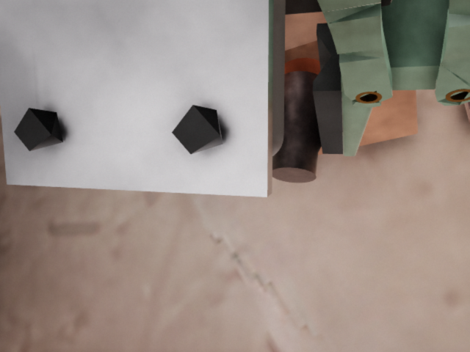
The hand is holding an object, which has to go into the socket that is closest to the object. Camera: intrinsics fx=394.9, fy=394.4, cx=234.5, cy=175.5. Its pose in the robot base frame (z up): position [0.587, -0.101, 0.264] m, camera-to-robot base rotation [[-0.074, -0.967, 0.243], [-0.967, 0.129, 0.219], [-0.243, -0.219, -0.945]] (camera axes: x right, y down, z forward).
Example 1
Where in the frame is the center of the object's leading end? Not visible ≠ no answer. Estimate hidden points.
(301, 85)
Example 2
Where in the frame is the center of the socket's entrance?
(300, 77)
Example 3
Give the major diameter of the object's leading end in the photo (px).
51
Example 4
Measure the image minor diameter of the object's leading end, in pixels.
27
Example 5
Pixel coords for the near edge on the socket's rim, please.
(298, 58)
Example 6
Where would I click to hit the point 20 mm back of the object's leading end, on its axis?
(297, 131)
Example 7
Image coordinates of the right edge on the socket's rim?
(327, 72)
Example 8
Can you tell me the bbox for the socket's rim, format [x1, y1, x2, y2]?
[274, 57, 327, 94]
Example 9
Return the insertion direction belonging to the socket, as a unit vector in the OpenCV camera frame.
[-0.01, -0.88, 0.47]
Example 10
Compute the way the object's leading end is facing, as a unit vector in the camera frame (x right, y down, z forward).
[0.13, -0.94, 0.31]
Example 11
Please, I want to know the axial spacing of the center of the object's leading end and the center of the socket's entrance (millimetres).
3.7
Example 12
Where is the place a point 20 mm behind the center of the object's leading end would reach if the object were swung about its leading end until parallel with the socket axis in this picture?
(306, 126)
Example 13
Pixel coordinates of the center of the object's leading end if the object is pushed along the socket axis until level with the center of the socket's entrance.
(300, 78)
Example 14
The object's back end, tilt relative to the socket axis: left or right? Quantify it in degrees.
10° left
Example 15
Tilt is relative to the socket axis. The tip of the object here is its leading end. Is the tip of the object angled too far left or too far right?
Too far right
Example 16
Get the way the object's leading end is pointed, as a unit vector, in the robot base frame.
[0.98, -0.18, -0.11]
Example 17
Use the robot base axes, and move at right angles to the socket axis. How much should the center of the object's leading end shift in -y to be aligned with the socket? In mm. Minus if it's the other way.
0.0
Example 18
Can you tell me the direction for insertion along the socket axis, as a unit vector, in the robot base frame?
[0.97, 0.00, -0.25]
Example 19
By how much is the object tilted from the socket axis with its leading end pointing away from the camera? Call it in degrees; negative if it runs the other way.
-8
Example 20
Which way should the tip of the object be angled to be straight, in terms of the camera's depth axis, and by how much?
Away from the camera, 8°
